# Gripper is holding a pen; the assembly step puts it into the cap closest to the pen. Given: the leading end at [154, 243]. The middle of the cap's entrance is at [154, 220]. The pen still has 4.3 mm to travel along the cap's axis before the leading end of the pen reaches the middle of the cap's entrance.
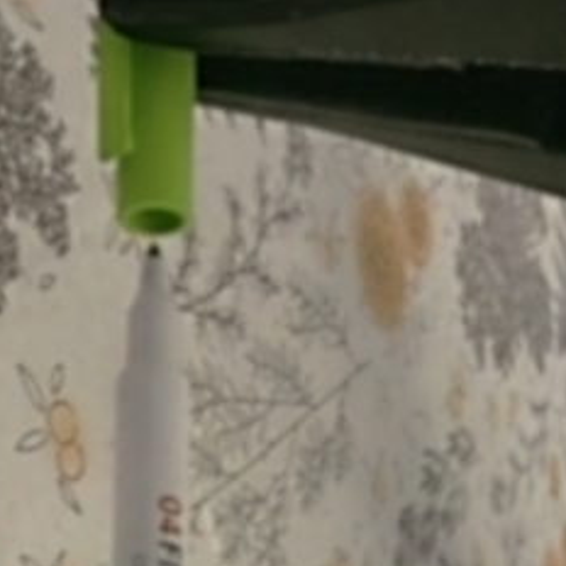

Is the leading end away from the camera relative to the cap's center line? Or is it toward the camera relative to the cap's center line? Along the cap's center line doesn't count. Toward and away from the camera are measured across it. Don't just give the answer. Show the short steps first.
Leading end at [154, 243], cap at [154, 220]
Gap along the axis ≈ 4.3 mm
Pushed straight in, it lands at [154, 215]
Its miss has a component of 5.4 px toward the camera
Scale that way ≈ 2.98 px/mm
Offset = 5.4 / 2.98 = 1.8 mm
Answer: toward
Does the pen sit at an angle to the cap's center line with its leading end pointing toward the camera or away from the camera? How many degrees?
16° away
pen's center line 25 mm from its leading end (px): [152, 391]
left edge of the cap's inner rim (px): [125, 220]
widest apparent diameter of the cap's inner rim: 57 px
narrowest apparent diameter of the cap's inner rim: 25 px
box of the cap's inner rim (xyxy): [126, 207, 183, 232]
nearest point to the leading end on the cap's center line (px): [154, 248]
